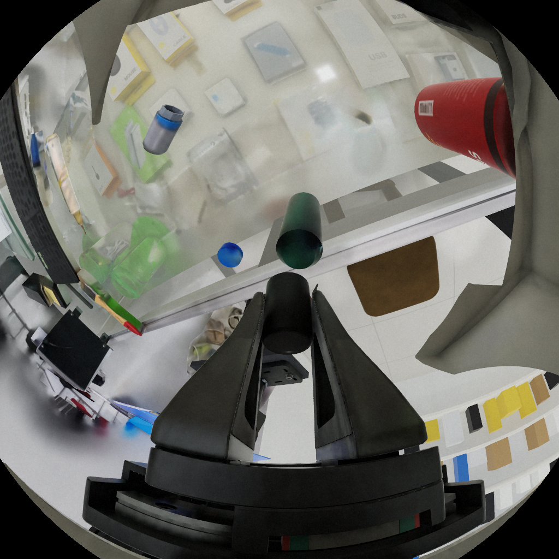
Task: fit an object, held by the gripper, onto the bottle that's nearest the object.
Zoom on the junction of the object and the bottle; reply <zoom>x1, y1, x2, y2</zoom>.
<zoom>230, 220, 370, 360</zoom>
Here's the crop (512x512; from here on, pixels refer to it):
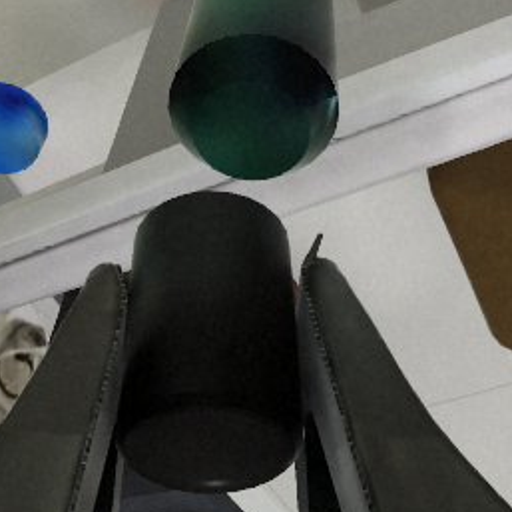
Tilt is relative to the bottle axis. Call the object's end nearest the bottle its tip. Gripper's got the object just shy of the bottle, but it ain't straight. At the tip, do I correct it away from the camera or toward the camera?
Away
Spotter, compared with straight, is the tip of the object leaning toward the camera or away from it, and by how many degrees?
Toward the camera, 3°
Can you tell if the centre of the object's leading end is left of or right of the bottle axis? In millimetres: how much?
left, 3.4 mm
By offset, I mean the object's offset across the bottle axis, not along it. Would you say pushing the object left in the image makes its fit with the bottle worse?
Yes
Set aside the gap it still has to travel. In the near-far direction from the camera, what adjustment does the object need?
Move it nearer the camera.
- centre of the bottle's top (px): [250, 133]
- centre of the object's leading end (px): [211, 249]
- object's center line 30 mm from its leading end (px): [209, 442]
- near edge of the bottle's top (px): [258, 78]
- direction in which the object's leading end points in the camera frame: [0.03, -0.68, 0.73]
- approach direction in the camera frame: [0.13, -0.64, 0.76]
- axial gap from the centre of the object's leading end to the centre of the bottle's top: 27.6 mm
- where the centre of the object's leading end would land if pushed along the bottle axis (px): [229, 134]
